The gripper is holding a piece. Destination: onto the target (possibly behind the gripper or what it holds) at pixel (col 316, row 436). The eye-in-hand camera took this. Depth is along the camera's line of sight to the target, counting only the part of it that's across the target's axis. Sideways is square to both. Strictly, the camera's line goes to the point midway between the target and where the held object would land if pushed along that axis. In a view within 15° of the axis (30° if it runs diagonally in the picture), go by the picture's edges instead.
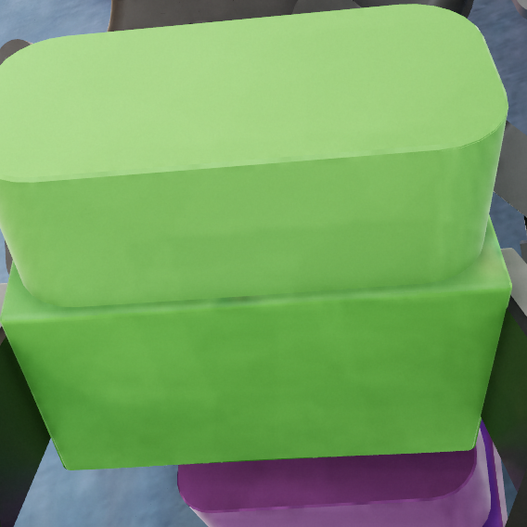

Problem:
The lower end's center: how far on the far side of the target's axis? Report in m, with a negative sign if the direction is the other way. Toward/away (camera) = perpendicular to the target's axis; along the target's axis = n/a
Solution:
0.0089

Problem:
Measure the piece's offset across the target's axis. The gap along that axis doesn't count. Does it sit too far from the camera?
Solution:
Yes.

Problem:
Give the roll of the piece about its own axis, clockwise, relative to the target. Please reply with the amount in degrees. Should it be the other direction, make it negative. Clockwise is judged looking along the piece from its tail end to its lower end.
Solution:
-6

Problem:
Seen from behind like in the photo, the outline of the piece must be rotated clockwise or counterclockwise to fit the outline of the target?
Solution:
clockwise

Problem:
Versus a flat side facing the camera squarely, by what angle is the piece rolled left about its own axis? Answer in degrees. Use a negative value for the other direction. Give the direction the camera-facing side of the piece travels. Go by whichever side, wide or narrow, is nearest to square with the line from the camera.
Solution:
3
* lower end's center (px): (258, 304)
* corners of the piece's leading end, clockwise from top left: (102, 198), (409, 175), (475, 451), (64, 471)
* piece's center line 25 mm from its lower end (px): (248, 203)
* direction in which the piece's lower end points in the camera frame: [0.11, 0.68, 0.72]
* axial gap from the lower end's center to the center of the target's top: 0.0340 m
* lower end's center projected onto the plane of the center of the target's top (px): (310, 396)
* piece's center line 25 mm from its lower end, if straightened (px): (209, 215)
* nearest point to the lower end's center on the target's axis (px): (263, 346)
